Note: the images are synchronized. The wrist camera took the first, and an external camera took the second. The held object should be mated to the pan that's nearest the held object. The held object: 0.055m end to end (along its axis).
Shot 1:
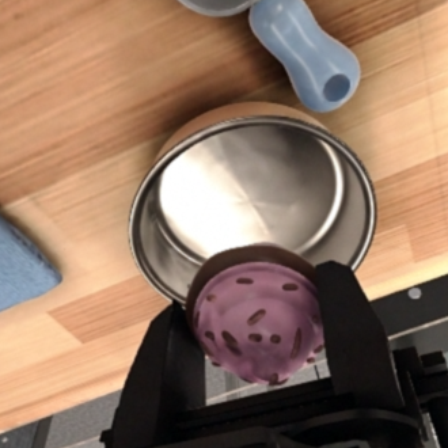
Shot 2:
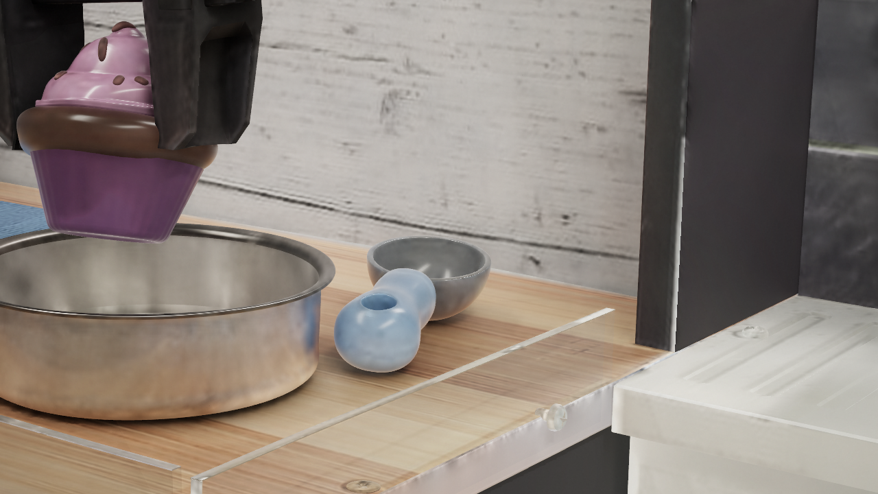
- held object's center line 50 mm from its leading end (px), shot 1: (255, 359)
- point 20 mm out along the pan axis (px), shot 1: (264, 270)
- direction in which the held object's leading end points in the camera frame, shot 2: [-0.10, 0.99, -0.06]
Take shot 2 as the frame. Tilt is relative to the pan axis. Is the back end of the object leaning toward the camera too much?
No
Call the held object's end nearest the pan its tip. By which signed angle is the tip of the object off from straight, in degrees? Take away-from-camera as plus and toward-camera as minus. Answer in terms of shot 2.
-16°
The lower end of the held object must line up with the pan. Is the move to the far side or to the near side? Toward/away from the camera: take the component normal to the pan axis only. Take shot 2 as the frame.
far side
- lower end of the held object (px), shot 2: (107, 237)
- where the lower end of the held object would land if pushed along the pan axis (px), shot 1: (261, 258)
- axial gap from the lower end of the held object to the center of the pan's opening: 10.0 mm
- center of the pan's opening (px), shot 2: (147, 269)
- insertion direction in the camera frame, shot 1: [-0.11, -0.64, 0.76]
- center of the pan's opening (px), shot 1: (258, 236)
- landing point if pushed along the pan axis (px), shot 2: (108, 275)
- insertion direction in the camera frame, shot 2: [-0.02, 0.97, 0.23]
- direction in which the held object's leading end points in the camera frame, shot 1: [0.09, -0.45, 0.89]
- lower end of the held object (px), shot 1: (264, 274)
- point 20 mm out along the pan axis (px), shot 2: (146, 193)
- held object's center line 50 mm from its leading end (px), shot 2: (129, 44)
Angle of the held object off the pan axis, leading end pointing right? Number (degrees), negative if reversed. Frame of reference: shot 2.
-7
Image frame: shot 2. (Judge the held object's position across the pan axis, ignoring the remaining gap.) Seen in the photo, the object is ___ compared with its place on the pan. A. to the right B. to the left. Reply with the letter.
B
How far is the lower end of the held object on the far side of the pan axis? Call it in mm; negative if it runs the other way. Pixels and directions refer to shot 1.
11.8
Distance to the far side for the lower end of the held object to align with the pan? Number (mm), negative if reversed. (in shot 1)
-11.8
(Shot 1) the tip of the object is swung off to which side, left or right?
right
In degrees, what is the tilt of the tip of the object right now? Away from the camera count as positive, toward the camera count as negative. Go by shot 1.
+15°
